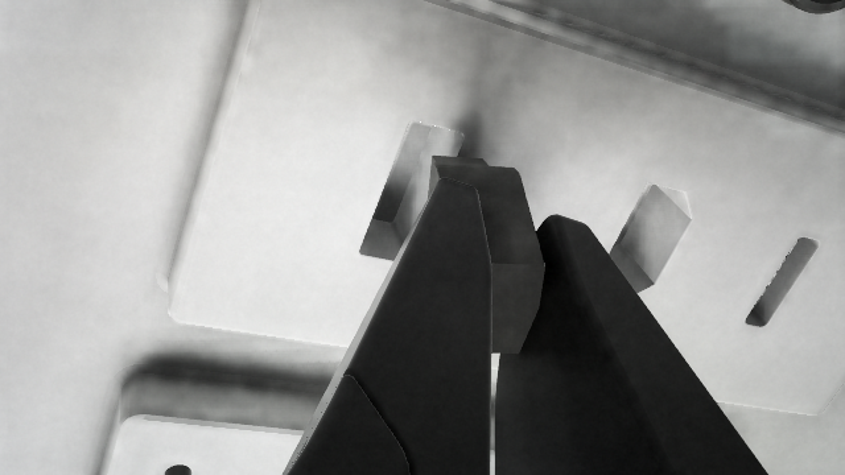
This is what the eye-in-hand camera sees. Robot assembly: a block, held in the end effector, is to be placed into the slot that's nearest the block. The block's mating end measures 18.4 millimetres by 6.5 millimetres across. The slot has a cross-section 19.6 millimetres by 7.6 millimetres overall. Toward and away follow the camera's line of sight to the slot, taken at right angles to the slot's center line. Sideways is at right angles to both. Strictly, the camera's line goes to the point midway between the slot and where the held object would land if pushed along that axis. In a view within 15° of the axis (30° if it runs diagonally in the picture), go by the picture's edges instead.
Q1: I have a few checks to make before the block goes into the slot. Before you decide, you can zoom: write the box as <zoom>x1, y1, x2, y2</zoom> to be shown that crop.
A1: <zoom>310, 40, 740, 470</zoom>
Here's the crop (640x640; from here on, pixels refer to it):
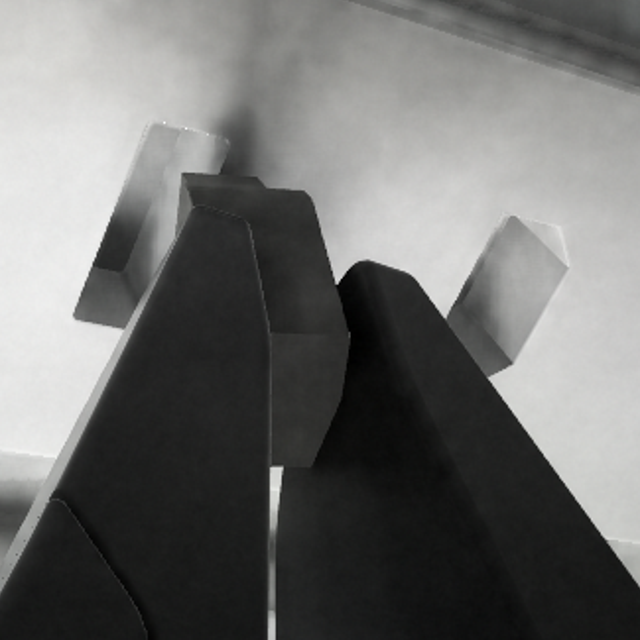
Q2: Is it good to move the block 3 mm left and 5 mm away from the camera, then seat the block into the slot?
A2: No. That move goes the wrong way. Swing the block's tail end 14° away from the camera, pivoting on its leading end. Roll it 13° clockwise, as seen from its tail end. Move the block 3 mm left and 5 mm towards the camera. Then slide it straight in.
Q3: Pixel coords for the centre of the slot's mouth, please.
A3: [150, 232]
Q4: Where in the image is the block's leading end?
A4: [208, 279]
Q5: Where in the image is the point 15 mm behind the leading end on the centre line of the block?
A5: [243, 342]
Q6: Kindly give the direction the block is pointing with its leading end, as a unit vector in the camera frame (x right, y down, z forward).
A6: [-0.14, -0.33, 0.93]
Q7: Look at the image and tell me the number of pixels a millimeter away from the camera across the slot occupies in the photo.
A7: 9.9
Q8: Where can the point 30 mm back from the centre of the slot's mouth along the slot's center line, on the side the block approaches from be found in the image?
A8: [258, 449]
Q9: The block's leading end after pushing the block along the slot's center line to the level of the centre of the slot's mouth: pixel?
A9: [198, 261]
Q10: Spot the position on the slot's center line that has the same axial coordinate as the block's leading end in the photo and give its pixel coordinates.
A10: [158, 249]
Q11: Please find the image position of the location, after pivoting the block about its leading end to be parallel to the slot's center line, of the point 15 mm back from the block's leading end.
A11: [262, 379]
